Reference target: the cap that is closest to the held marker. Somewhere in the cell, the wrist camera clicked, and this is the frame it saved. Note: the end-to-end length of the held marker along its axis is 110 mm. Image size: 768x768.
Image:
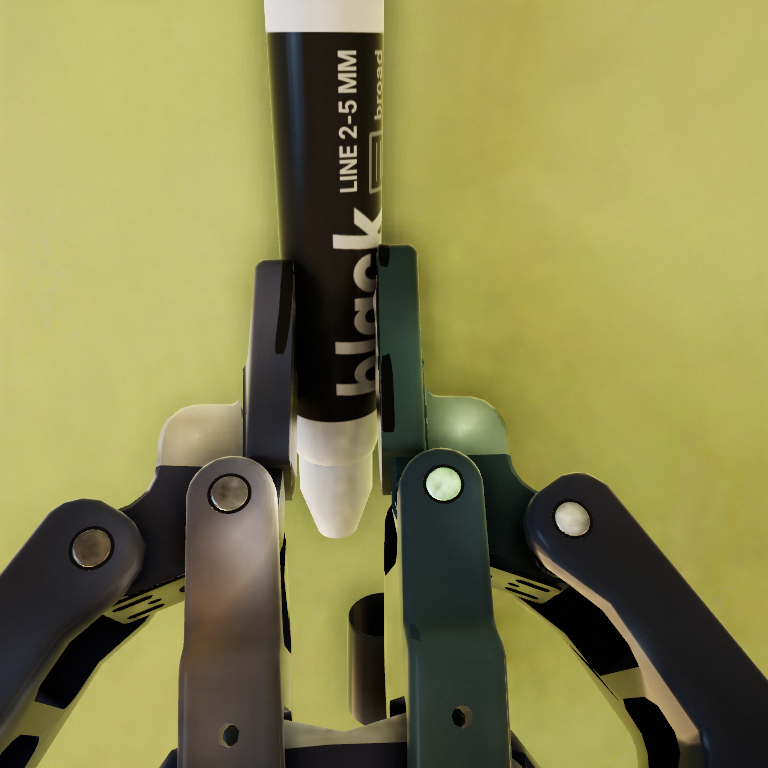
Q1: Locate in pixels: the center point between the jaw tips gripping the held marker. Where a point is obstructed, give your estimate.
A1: [331, 281]

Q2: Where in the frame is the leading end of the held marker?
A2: [337, 526]

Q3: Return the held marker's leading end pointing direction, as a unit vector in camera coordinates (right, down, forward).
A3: [-0.01, 0.91, 0.41]

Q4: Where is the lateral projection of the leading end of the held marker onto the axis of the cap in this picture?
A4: [375, 523]

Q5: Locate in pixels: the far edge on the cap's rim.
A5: [380, 593]

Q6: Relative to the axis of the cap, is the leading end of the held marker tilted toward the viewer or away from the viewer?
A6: Away

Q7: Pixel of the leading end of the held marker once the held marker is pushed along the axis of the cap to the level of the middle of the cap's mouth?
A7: [346, 618]

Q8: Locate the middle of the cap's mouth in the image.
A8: [382, 614]

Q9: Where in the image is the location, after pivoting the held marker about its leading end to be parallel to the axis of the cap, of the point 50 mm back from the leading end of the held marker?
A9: [314, 289]

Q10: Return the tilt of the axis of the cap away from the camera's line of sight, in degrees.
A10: 52°
